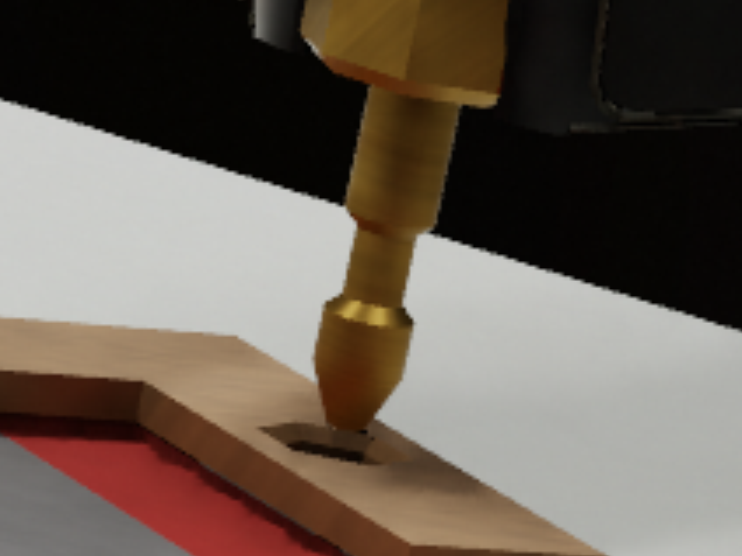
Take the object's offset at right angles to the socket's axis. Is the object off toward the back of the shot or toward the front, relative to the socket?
Toward the front
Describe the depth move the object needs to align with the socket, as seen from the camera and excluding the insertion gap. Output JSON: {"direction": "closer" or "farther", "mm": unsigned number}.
{"direction": "farther", "mm": 4.8}
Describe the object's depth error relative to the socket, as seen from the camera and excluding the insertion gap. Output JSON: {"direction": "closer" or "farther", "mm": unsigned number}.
{"direction": "closer", "mm": 4.8}
